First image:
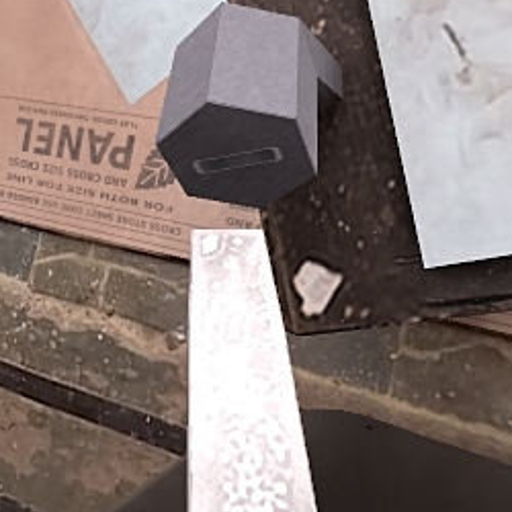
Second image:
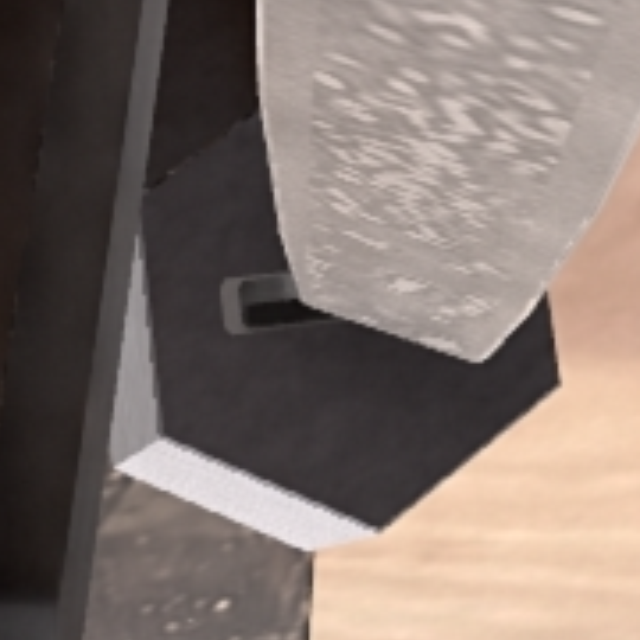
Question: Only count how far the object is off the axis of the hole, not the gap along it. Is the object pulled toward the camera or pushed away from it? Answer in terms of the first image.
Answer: pulled
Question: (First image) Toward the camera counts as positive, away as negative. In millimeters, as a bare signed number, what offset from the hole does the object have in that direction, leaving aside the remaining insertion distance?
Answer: 6.5
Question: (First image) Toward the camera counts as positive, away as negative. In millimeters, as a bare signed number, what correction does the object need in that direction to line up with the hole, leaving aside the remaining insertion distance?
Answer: -6.5
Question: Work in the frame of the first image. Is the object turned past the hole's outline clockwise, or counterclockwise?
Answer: clockwise
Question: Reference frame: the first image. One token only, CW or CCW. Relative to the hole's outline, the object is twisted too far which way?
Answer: CW
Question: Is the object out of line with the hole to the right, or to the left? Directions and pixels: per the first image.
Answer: left
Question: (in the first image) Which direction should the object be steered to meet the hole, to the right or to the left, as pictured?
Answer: It should be steered to the right.
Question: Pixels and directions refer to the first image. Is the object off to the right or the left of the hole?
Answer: It's off to the left.
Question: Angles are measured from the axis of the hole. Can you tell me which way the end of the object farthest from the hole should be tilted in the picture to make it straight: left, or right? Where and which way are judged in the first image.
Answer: Left
